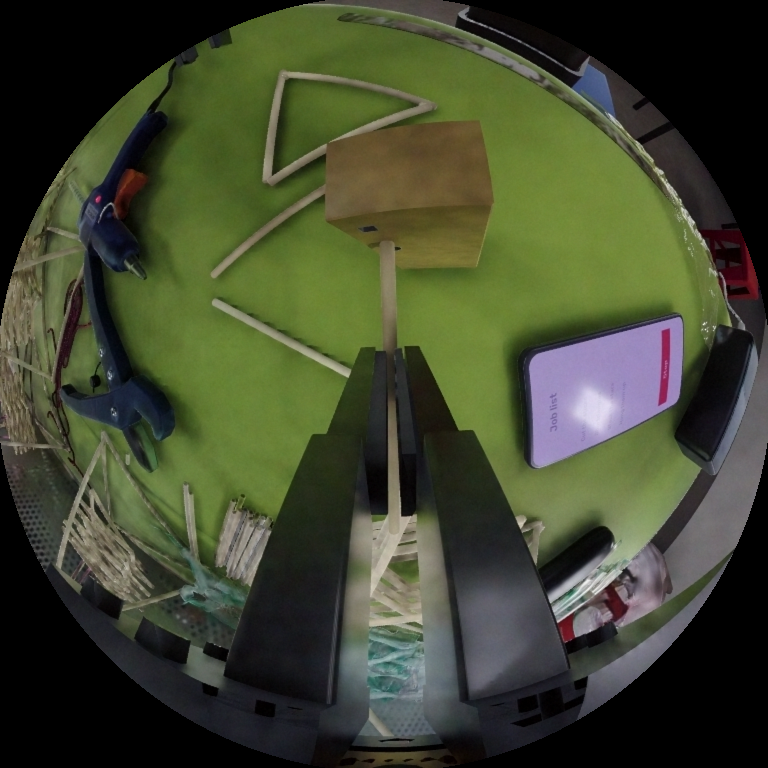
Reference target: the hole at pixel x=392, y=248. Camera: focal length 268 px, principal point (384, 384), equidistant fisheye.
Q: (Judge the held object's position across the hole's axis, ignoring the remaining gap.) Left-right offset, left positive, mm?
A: 1.6 mm
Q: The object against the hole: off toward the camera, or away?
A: toward the camera
